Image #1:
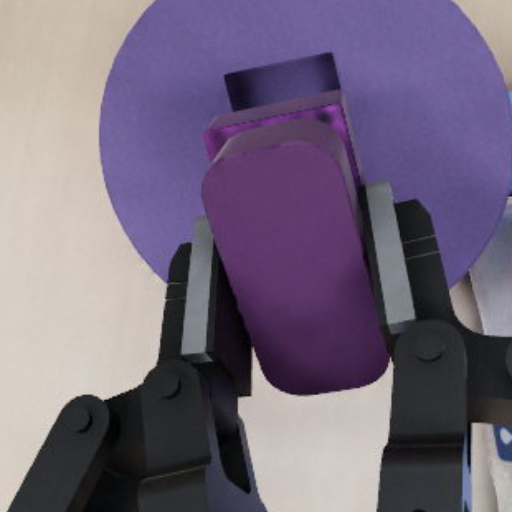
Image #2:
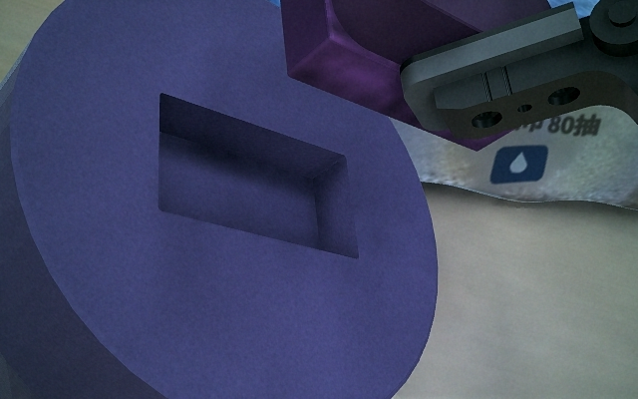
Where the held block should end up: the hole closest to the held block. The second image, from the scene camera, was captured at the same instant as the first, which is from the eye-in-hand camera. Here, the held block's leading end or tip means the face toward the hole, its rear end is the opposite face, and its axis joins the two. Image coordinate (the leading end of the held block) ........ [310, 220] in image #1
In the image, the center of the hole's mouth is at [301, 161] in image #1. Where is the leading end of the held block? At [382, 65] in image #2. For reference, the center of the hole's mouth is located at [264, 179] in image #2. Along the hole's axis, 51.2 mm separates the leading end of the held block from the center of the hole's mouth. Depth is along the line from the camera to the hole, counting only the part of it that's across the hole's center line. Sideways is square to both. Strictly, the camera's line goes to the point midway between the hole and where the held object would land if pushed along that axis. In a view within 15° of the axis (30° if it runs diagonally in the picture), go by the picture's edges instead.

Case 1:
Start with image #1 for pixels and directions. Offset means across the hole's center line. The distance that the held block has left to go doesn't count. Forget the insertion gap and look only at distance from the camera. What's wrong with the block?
Too close to the camera.
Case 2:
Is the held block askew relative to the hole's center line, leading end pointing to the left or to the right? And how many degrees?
0°
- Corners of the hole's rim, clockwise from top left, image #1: [223, 74], [333, 50], [375, 241], [273, 259]
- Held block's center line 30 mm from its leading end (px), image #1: [300, 279]
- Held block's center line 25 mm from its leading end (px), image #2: [458, 6]
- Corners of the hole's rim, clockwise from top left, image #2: [158, 90], [346, 156], [359, 259], [158, 210]
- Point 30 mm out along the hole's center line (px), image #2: [331, 130]
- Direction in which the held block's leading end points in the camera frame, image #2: [-0.63, 0.41, 0.66]
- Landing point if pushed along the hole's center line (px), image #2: [261, 158]
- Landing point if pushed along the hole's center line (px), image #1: [321, 156]
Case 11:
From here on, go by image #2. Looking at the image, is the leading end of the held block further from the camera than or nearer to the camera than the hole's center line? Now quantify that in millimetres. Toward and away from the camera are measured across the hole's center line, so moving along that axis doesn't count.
Further, 4.4 mm
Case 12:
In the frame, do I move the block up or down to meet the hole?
down
